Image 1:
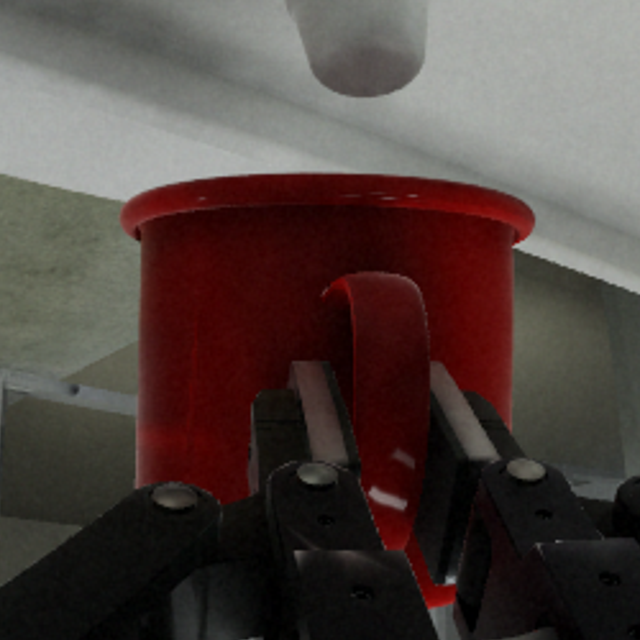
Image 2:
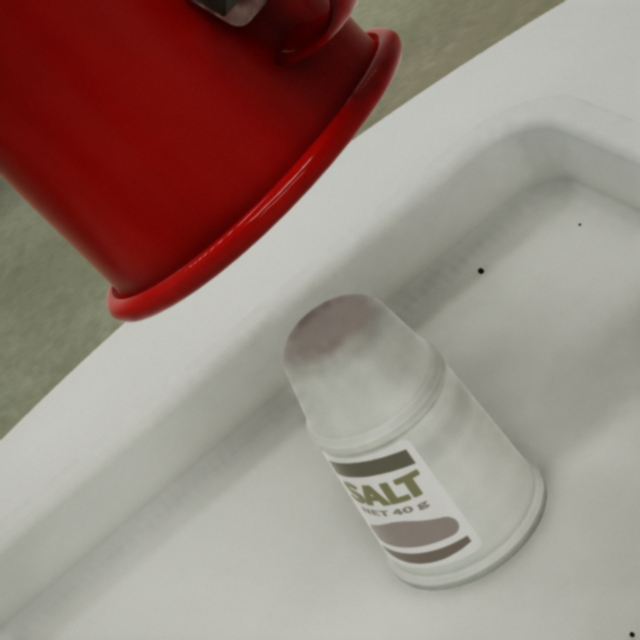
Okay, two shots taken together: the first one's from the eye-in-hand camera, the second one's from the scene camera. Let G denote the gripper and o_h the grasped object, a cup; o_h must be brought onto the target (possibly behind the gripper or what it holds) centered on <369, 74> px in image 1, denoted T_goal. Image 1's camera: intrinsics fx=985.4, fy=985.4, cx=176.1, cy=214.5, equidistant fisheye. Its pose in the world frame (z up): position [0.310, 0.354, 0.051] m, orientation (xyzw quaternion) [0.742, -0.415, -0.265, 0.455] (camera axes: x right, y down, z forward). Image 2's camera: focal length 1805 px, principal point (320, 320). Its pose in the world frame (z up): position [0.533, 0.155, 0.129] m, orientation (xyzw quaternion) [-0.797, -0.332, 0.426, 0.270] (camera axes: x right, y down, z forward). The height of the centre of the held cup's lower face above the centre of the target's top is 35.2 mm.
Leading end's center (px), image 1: (326, 212)
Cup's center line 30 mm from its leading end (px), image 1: (325, 347)
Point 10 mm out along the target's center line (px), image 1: (372, 109)
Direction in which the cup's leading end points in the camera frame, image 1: [0.03, -0.98, 0.17]
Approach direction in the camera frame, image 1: [0.02, -0.90, 0.45]
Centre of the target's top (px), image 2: (325, 324)
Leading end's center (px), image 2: (261, 181)
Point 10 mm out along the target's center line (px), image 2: (304, 294)
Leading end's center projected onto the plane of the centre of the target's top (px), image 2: (336, 291)
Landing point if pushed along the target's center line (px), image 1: (318, 81)

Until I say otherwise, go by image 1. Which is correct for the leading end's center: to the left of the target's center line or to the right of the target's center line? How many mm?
Left, 12.3 mm

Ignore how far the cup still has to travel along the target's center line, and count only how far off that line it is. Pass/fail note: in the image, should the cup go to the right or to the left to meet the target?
To the right

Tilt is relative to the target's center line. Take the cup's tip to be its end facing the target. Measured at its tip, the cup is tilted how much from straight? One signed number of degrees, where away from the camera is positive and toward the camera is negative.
-16°

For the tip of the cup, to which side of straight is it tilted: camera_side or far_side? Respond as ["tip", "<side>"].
["tip", "camera_side"]

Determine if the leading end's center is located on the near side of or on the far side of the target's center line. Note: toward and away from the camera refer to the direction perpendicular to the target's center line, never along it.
Far side

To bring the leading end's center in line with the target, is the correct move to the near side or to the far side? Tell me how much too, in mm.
Near side, 1.0 mm

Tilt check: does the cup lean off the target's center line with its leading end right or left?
Right

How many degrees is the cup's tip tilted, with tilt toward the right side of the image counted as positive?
4°
